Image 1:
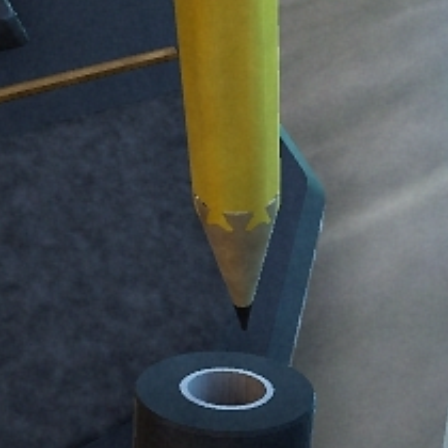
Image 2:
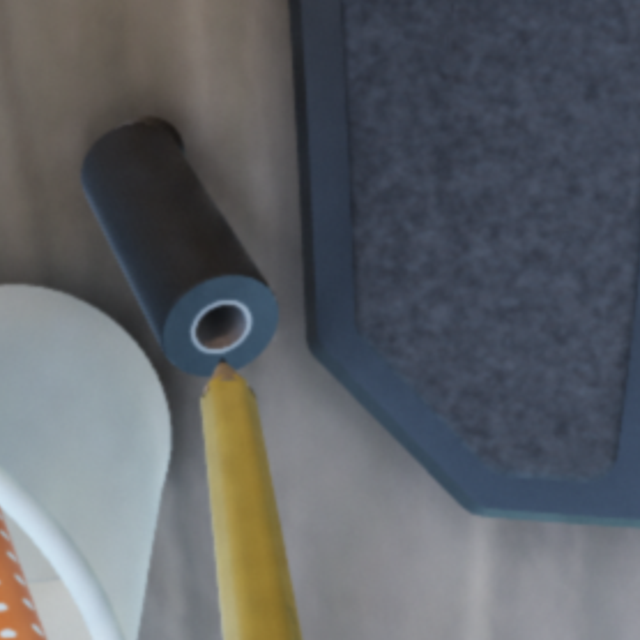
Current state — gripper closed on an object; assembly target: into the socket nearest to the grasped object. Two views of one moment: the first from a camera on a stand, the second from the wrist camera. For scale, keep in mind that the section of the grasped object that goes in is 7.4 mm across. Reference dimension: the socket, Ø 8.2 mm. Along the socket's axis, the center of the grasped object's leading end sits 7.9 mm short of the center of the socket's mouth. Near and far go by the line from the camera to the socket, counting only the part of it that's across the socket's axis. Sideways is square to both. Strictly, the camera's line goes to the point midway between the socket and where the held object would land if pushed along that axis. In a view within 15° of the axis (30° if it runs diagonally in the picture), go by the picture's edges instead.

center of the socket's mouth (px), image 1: (227, 388)
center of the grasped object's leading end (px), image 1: (244, 328)
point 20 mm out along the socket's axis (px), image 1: (239, 205)
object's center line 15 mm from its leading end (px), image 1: (237, 210)
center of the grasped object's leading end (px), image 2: (222, 359)
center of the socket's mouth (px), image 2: (221, 327)
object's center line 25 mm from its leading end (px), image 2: (232, 426)
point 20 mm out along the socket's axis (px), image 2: (266, 406)
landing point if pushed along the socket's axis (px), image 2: (205, 329)
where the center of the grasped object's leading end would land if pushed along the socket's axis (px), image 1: (239, 398)

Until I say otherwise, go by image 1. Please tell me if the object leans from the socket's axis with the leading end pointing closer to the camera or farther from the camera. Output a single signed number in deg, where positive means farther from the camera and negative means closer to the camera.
22

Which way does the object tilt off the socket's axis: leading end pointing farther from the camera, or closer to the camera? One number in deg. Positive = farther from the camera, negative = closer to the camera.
22

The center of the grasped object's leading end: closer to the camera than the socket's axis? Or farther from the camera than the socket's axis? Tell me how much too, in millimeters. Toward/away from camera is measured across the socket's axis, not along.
2.2 mm closer

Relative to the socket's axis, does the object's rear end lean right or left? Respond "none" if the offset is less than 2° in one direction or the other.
left

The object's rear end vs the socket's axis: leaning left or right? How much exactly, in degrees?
5° left
